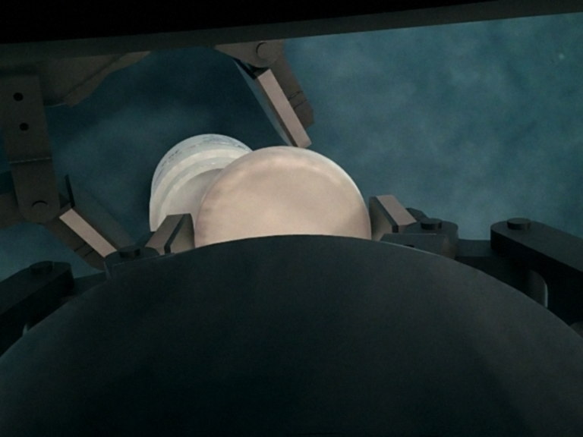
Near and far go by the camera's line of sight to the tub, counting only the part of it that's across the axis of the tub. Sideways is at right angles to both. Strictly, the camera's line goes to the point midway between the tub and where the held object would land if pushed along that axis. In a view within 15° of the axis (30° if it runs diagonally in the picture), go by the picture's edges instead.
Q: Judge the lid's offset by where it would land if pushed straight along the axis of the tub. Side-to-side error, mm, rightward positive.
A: 16 mm

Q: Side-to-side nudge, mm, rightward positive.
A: -16 mm

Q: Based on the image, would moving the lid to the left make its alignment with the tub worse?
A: No

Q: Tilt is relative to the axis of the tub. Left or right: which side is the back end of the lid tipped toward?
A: Left

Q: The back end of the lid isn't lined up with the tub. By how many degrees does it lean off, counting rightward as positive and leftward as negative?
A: -10°

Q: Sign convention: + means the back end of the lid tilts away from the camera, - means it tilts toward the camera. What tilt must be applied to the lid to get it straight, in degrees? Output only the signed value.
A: +5

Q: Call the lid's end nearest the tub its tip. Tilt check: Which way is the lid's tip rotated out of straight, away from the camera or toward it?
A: The tip is rotated 5° away from the camera.

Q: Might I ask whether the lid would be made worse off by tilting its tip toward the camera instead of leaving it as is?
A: No
